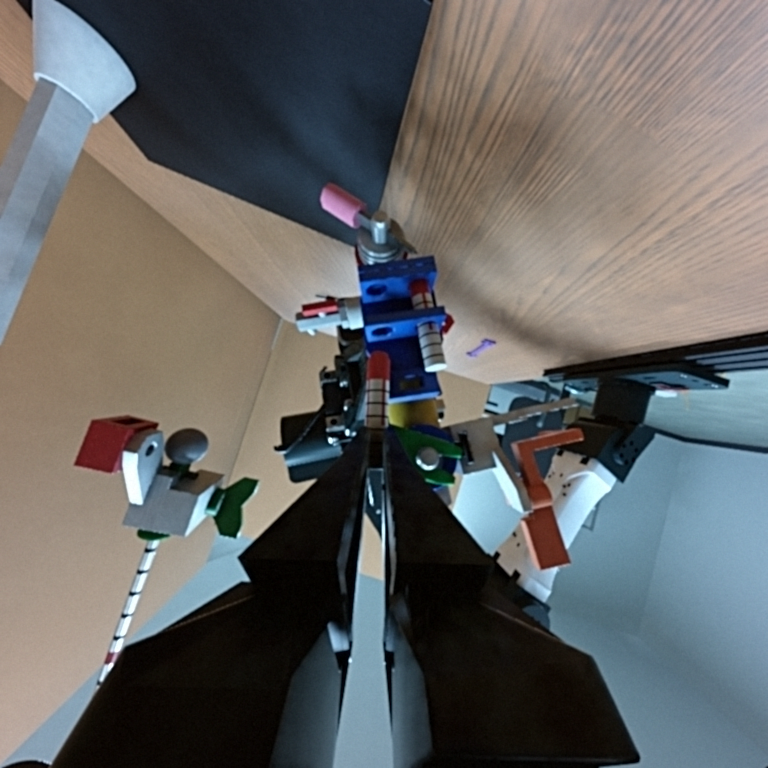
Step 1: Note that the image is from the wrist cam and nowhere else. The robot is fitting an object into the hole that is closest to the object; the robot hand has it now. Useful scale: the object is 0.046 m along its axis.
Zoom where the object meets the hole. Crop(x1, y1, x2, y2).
crop(270, 300, 430, 460)
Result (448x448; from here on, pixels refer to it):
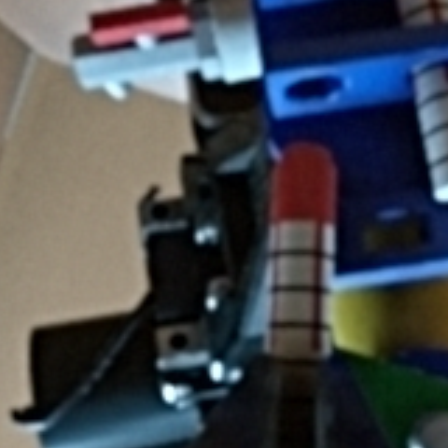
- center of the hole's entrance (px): (315, 89)
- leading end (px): (305, 150)
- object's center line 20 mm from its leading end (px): (300, 282)
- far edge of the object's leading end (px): (307, 158)
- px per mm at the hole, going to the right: 6.2
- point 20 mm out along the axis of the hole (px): (335, 208)
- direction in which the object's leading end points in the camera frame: [0.03, -0.98, 0.21]
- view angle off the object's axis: 71°
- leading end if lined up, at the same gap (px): (327, 159)
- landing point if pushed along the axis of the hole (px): (293, 76)
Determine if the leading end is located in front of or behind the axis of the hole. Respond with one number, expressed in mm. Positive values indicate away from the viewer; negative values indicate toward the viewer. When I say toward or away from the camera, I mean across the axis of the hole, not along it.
-6.3
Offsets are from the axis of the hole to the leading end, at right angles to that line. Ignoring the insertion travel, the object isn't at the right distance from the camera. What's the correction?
Move it farther from the camera.
